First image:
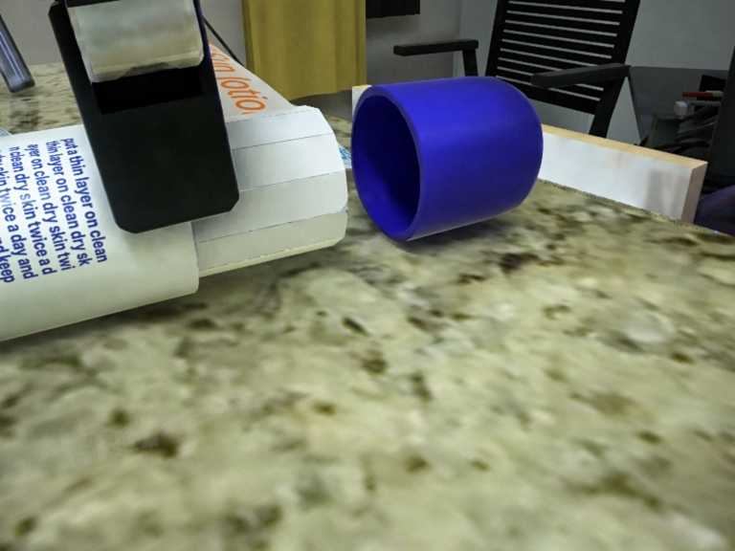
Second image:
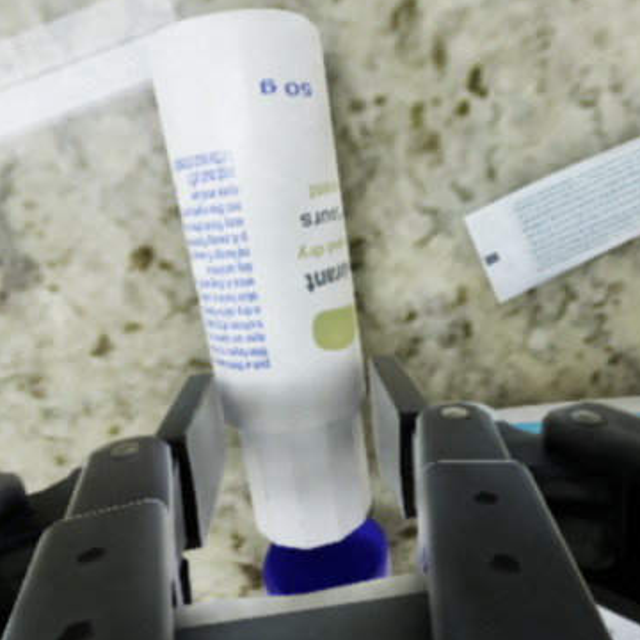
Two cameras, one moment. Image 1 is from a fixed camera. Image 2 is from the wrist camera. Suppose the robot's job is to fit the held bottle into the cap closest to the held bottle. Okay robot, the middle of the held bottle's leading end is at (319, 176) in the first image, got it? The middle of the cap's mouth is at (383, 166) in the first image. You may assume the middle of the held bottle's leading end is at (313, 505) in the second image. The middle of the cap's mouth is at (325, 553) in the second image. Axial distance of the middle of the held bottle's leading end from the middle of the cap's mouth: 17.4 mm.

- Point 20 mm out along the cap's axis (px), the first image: (308, 179)
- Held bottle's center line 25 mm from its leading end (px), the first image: (213, 197)
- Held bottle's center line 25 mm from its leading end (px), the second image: (300, 426)
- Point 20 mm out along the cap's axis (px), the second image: (314, 496)
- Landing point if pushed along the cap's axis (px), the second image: (323, 555)
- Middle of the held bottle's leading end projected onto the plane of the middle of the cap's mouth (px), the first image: (385, 164)

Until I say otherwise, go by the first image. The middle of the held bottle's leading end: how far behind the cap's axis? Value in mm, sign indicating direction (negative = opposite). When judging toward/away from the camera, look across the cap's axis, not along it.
-0.9

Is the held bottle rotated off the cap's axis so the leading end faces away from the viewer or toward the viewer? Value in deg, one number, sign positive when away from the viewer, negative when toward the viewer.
-1.5

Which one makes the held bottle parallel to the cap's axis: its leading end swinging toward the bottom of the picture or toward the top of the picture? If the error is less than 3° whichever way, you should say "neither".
neither

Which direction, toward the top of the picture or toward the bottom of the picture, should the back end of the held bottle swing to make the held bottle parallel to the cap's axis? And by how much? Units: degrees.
0.9° up

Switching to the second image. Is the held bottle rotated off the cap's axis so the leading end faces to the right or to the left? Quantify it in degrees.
1.1° left
